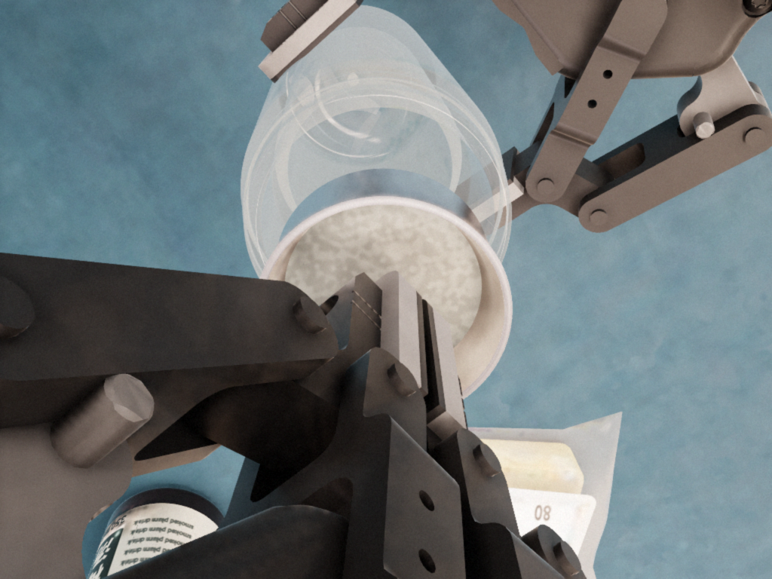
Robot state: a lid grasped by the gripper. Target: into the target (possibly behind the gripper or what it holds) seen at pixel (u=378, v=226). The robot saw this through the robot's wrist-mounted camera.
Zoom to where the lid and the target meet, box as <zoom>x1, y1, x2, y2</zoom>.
<zoom>160, 0, 620, 460</zoom>
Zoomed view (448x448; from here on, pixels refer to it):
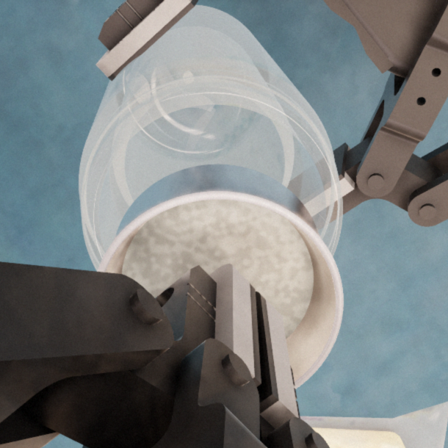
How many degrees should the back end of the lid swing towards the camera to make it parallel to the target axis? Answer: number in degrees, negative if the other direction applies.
+3
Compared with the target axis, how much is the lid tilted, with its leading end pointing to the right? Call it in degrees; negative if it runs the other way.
+4
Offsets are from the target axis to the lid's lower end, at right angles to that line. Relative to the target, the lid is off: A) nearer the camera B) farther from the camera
B
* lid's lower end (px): [217, 264]
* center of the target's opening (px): [213, 220]
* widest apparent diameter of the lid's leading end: 210 px
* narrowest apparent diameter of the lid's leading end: 189 px
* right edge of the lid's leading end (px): [321, 248]
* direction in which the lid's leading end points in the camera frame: [-0.01, -0.45, 0.89]
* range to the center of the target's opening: 18.9 cm
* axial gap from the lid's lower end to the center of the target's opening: 10 mm
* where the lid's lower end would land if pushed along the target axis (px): [214, 248]
